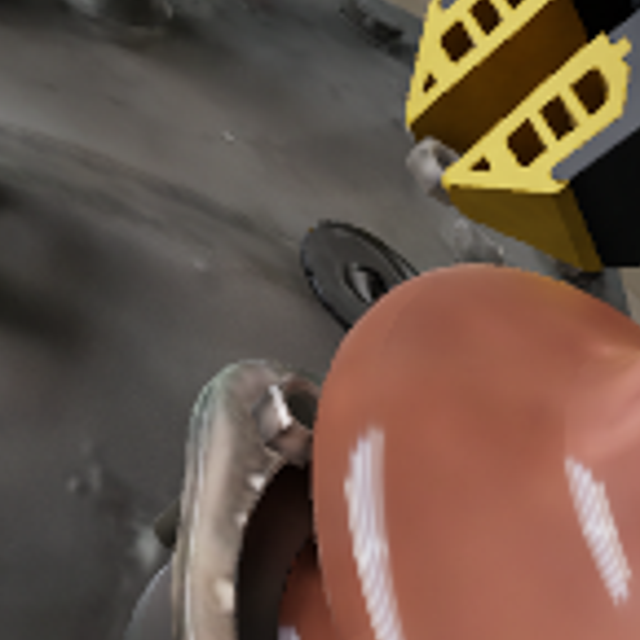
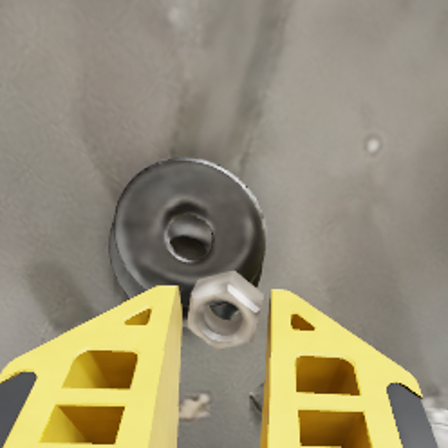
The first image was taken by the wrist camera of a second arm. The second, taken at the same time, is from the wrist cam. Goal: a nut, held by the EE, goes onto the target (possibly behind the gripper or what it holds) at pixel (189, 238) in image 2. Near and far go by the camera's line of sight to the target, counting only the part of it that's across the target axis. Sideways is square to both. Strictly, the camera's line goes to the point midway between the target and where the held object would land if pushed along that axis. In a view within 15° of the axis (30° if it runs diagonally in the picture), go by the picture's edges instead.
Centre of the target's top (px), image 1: [373, 286]
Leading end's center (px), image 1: [431, 178]
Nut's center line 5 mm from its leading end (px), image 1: [442, 168]
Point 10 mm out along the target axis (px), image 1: [393, 266]
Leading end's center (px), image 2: [228, 303]
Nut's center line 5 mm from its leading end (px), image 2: [224, 314]
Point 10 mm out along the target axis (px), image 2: [181, 249]
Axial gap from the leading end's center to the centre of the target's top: 31 mm
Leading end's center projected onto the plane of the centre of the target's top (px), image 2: [244, 259]
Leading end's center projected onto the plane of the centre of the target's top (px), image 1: [369, 243]

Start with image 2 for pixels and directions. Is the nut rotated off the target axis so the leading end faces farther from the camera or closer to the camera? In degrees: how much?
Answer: 6° closer

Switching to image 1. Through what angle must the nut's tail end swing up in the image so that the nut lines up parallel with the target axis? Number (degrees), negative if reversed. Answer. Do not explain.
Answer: 5
